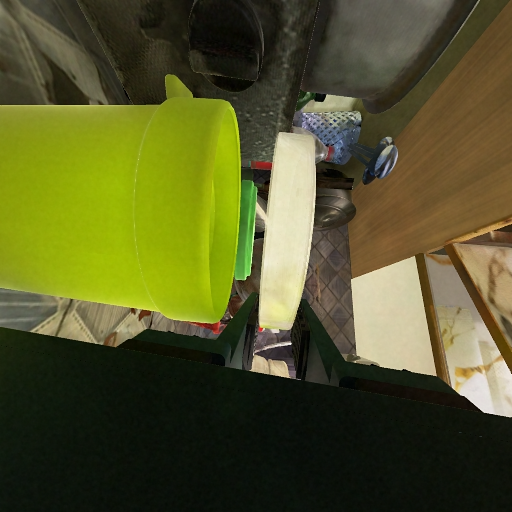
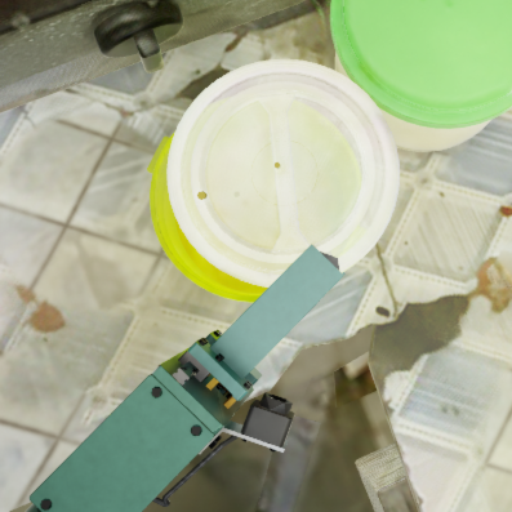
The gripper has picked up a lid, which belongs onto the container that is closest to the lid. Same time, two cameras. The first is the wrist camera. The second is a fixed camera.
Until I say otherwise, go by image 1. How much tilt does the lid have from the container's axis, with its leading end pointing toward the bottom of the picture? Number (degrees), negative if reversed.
0

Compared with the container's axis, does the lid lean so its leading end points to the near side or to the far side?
far side

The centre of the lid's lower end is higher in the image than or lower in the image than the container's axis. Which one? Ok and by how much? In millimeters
6.5 mm lower

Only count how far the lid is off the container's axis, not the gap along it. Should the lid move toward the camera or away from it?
toward
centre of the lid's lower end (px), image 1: x=269, y=235
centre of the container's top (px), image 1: x=231, y=222
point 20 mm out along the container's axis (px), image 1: x=262, y=225
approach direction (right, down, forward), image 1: [-1.00, -0.08, -0.01]
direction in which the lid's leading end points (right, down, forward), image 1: [-0.99, -0.10, 0.09]
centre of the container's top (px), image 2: x=257, y=195
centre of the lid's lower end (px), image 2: x=286, y=174
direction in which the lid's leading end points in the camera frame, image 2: [-0.10, 0.10, 0.99]
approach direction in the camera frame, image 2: [-0.16, 0.18, 0.97]
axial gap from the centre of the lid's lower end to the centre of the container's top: 26.5 mm
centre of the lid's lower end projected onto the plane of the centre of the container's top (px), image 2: x=286, y=181
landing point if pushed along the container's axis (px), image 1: x=233, y=232

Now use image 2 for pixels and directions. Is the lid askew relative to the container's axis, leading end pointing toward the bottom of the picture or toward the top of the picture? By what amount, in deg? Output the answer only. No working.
5° up
